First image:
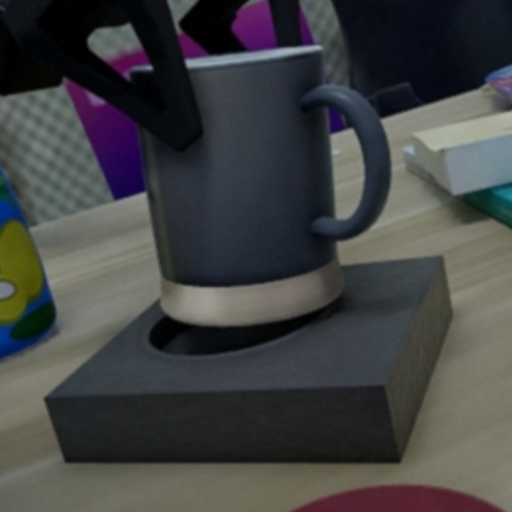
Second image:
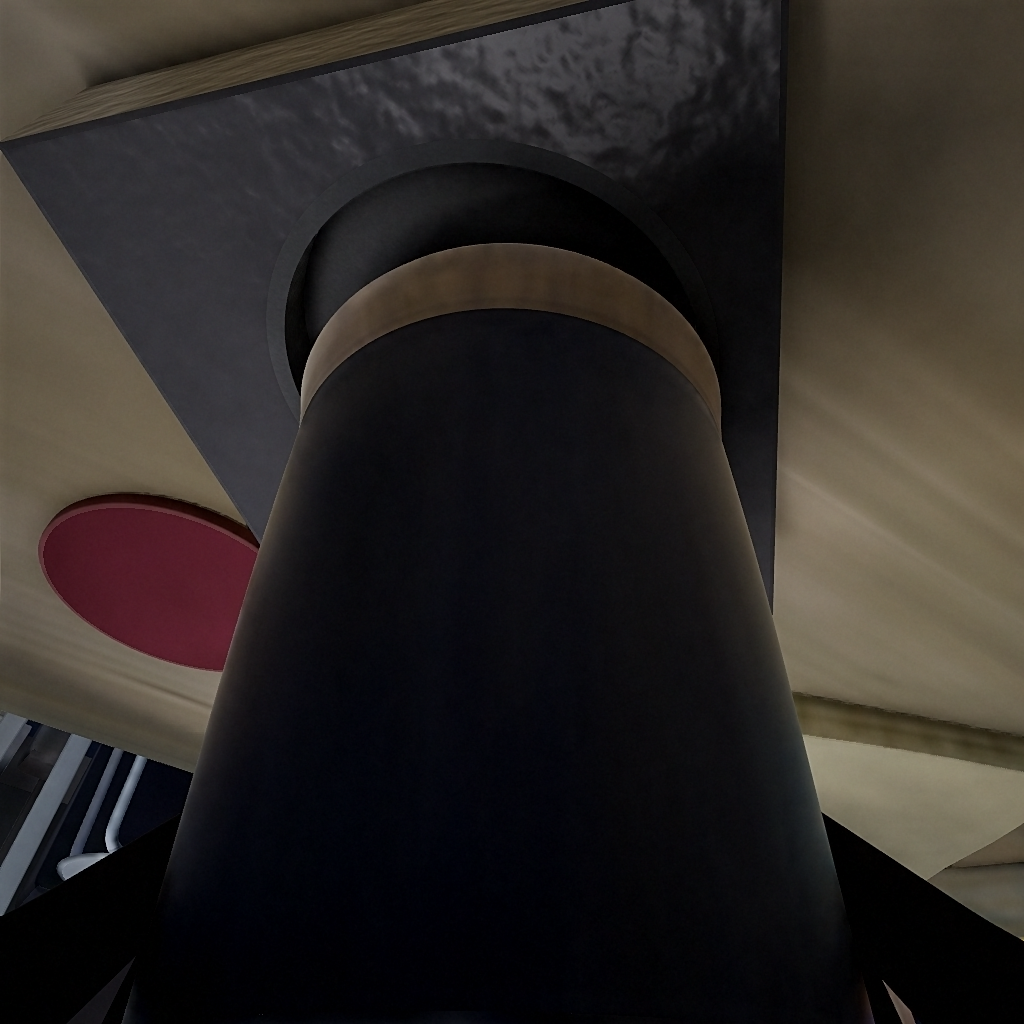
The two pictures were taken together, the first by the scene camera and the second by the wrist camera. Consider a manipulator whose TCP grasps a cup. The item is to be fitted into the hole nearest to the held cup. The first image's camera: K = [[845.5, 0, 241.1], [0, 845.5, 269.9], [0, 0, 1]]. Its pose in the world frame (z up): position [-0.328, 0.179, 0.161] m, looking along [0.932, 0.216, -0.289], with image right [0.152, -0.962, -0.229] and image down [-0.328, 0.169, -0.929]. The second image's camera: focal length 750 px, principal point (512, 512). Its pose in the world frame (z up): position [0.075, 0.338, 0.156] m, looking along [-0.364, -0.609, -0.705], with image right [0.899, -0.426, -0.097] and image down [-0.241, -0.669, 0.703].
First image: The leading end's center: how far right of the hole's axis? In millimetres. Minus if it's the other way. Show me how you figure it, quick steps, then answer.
Leading end at (252, 297), hole at (238, 315)
Gap along the axis ≈ 6.6 mm
Pushed straight in, it lands at (255, 310)
Its miss has a component of 17.8 px right
Scale that way ≈ 2.21 px/mm
Offset = 17.8 / 2.21 = 8.1 mm
Final answer: 8.1

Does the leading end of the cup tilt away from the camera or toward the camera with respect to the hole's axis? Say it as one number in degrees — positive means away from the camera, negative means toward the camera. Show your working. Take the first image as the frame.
If it were straight, the cup would be seen about 71° from end-on
It's seen about 72° from end-on
Its back end leans 72 - 71 = 1° away from the camera, so its leading end points toward the camera
Final answer: -1
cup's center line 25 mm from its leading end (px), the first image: (245, 243)
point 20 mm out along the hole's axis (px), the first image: (228, 274)
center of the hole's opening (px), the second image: (489, 379)
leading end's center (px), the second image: (511, 426)
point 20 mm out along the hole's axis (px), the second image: (476, 442)
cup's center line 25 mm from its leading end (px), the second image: (509, 521)
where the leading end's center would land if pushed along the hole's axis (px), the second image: (514, 406)

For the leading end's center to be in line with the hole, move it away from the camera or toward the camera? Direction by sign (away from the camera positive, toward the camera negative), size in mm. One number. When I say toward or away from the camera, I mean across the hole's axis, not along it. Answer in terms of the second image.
-5.4
